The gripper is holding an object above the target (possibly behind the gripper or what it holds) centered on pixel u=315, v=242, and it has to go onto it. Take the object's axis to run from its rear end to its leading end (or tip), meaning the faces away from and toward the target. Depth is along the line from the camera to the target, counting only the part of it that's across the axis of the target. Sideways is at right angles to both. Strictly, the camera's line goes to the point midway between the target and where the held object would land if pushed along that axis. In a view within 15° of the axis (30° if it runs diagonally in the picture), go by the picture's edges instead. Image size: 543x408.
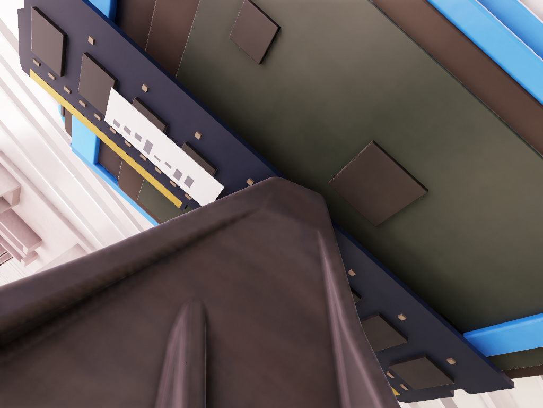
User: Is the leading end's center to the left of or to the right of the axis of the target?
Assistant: left
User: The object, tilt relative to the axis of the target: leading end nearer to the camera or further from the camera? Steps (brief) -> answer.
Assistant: If it were straight, the object would be seen about 49° from end-on
It's seen about 46° from end-on
Its rear end leans 49 - 46 = 3° nearer to the camera, so its leading end points further from the camera
=> further
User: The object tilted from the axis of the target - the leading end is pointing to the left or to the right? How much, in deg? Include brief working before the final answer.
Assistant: Leading end at [246, 205]
10 mm back along its center line: [222, 229]
If it were straight, that would be at [220, 230]
The difference has a component of 1.7 px to the right
At about 4.63 px/mm, that's 1.7 / 4.63 = 0.4 mm
Its rear end leans asin(0.4 / 10) = 2° that way, so its leading end points to the left
=> 2° left
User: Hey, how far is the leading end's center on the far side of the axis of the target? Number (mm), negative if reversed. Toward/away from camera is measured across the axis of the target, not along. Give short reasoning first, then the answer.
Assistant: Leading end at [246, 205], target at [315, 242]
Gap along the axis ≈ 6.8 mm
Pushed straight on, it lands at [260, 190]
Its miss has a component of 5.9 px nearer to the camera
Scale that way ≈ 2.77 px/mm
Offset = 5.9 / 2.77 = 2.1 mm
=> -2.1
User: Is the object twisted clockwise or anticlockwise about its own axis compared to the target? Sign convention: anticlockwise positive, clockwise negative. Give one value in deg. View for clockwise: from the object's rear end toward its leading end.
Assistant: -1
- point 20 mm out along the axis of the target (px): [277, 301]
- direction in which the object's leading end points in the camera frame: [0.43, -0.53, 0.73]
